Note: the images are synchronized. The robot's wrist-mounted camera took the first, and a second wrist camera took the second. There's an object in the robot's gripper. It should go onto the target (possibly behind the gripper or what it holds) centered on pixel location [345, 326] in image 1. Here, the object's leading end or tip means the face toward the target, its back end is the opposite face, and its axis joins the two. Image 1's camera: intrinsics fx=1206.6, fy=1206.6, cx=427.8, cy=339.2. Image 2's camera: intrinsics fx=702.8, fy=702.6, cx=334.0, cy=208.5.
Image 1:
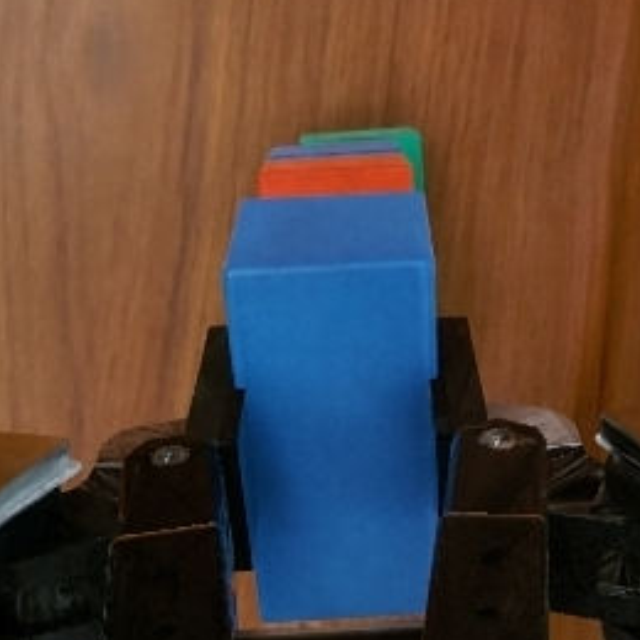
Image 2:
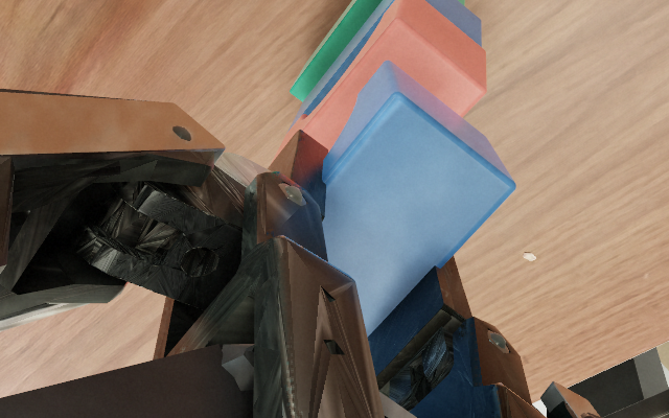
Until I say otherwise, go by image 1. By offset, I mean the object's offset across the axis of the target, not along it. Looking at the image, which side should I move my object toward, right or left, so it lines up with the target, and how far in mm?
Right, 0.7 mm
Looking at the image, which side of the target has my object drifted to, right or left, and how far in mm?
Left, 0.7 mm
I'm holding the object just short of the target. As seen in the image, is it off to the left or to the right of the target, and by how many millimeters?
To the left, 0.7 mm
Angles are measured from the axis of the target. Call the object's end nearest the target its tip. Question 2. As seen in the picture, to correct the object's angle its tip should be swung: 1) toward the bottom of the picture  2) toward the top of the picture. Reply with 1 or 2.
1
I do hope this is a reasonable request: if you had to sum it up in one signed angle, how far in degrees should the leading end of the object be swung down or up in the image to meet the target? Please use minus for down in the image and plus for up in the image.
-12.9°
